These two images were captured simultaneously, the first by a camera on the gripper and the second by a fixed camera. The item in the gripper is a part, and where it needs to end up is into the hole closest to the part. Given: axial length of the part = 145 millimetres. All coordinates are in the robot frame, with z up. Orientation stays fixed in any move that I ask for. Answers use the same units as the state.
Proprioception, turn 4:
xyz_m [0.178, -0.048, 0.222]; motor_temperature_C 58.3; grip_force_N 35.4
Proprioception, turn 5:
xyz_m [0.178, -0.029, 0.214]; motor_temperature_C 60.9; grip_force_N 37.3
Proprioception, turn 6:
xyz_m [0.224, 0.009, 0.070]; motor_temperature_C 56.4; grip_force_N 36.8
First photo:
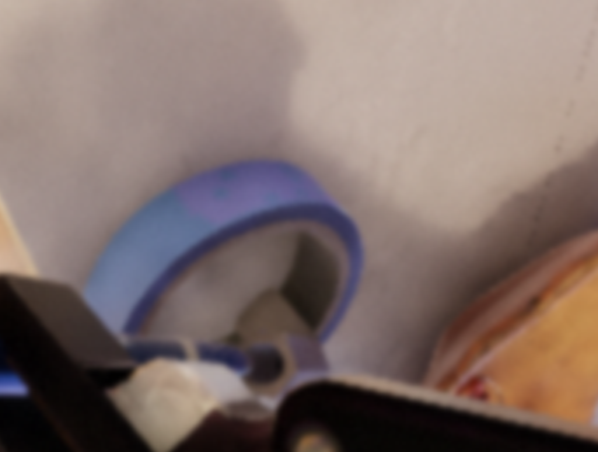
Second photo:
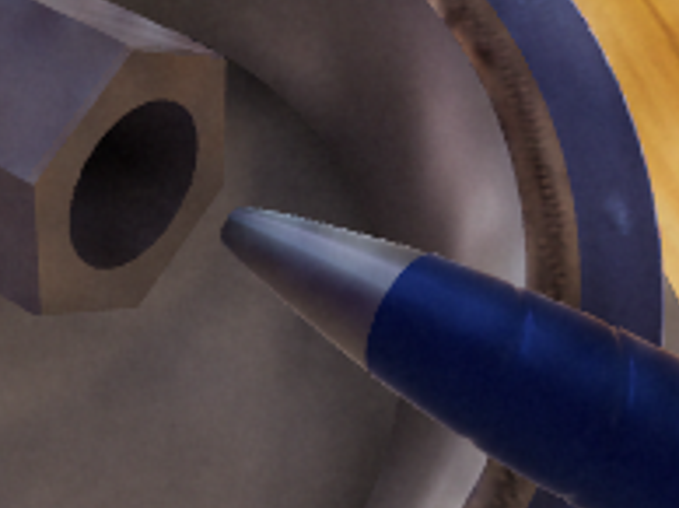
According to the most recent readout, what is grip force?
36.8 N
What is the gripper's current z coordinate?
0.070 m
